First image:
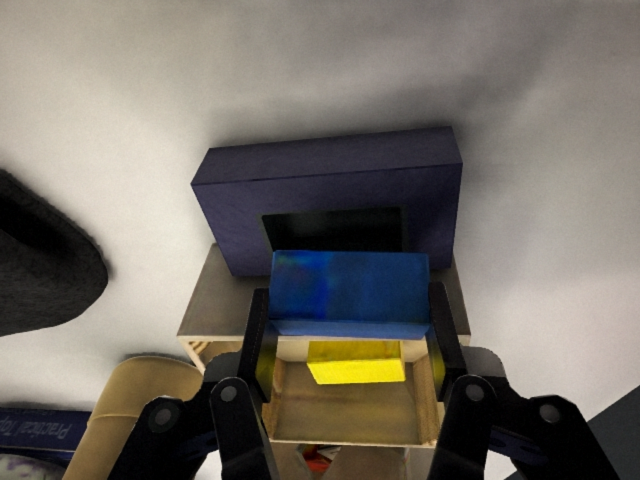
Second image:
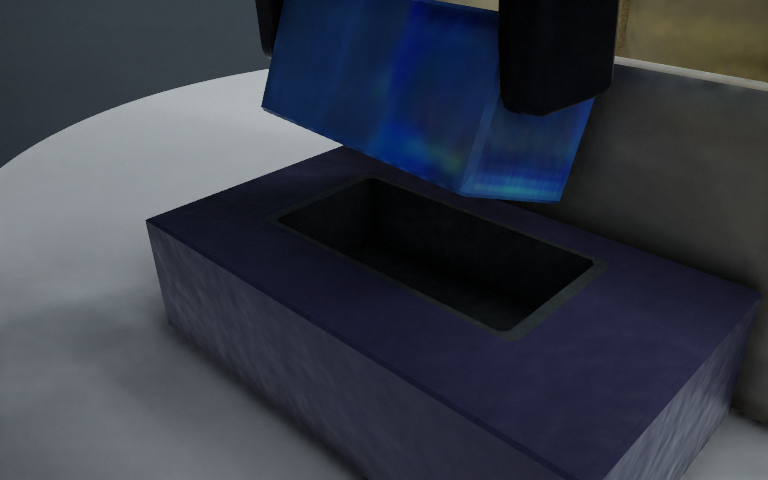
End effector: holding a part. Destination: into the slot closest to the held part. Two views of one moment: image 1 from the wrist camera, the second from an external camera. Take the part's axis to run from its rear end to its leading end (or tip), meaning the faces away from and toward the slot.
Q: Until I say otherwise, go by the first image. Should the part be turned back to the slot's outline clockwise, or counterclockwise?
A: counterclockwise

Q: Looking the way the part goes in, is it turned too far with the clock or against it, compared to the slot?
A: With it

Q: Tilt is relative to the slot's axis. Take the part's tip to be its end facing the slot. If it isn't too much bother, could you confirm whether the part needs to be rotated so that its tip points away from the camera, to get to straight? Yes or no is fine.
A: Yes

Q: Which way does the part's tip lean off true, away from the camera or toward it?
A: Toward

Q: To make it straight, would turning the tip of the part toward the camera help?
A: No

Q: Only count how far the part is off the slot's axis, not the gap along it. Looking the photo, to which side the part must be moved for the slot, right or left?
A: Left

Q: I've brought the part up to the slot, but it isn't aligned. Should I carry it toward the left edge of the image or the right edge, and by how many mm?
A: The left edge, 8 mm
